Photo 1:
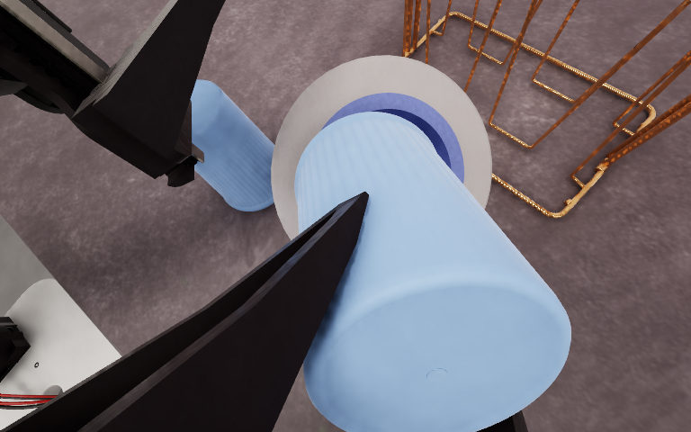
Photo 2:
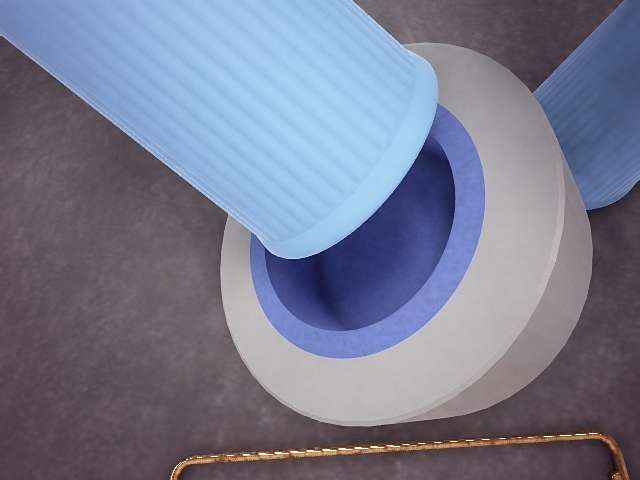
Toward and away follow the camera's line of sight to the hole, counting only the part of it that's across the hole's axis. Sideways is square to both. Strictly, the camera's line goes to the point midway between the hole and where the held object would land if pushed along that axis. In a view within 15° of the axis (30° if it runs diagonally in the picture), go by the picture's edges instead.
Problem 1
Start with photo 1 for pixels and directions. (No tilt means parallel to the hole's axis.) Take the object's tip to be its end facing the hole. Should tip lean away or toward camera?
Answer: toward
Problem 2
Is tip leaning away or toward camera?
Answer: away
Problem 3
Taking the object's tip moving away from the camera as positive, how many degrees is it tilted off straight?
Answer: 2°
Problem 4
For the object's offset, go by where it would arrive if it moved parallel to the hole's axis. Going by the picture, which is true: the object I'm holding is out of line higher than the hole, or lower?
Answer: lower
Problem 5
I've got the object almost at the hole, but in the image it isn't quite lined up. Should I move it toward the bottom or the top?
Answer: top
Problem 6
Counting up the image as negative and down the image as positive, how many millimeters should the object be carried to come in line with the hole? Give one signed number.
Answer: -7.2 mm
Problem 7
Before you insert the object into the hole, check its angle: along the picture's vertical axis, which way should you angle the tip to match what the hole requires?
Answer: Down
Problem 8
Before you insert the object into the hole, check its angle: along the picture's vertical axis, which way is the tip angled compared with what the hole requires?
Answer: Up
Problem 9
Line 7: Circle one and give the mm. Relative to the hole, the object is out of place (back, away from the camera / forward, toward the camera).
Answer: Forward, toward the camera, 15.7 mm
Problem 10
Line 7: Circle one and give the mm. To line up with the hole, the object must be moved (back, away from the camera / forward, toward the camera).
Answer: Back, away from the camera, 15.7 mm
